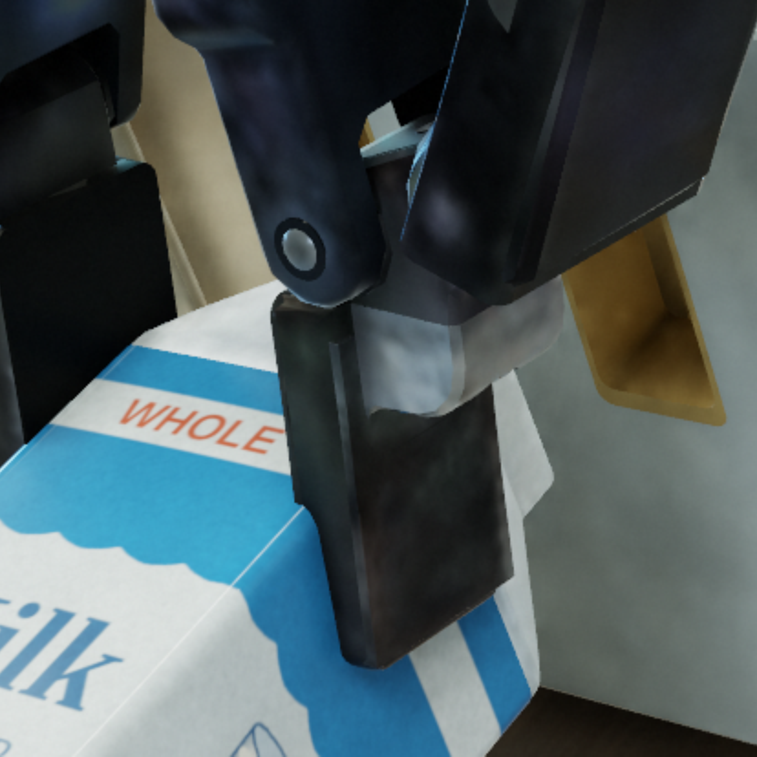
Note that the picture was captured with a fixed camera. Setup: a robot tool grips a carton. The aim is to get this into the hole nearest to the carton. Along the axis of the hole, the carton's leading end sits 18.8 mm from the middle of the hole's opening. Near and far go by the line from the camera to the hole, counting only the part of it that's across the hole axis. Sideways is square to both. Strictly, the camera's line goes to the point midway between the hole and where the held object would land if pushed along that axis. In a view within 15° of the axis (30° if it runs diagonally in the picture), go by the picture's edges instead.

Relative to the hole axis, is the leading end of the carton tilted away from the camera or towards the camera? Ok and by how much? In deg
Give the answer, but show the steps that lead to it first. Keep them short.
If it were straight, the carton would be seen about 55° from end-on
It's seen about 56° from end-on
Its rear end leans 56 - 55 = 1° away from the camera, so its leading end points towards the camera
=> Towards, 1 deg

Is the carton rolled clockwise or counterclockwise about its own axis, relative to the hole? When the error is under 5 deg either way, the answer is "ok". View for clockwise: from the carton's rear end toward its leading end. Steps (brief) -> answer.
Across its leading end, its midline runs from (443, 197) to (549, 477)
Matched to the hole, that would run from (448, 198) to (544, 476)
So it's rolled about 2° counterclockwise
=> ok

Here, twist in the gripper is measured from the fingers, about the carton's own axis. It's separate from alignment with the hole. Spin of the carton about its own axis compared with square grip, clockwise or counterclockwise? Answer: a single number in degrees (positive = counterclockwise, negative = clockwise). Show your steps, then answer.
Across its leading end, its midline runs from (443, 197) to (549, 477)
Square in the fingers, that would run from (449, 198) to (543, 476)
So it's rolled about 2° counterclockwise
=> +2

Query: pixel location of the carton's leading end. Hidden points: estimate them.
(497, 341)

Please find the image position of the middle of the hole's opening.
(615, 253)

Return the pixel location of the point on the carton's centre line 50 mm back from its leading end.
(203, 658)

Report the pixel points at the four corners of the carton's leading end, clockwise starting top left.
(430, 195), (456, 199), (561, 480), (536, 474)

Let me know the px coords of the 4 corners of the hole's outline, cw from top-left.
(508, 89), (630, 109), (718, 411), (601, 386)

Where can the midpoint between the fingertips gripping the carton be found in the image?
(259, 582)

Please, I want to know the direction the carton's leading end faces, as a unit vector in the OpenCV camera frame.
[0.54, -0.61, 0.57]

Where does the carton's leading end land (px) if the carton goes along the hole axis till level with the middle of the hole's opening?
(596, 235)

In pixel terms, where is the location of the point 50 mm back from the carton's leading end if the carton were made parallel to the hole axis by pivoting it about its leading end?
(204, 653)

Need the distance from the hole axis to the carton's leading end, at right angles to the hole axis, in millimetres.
2.8 mm
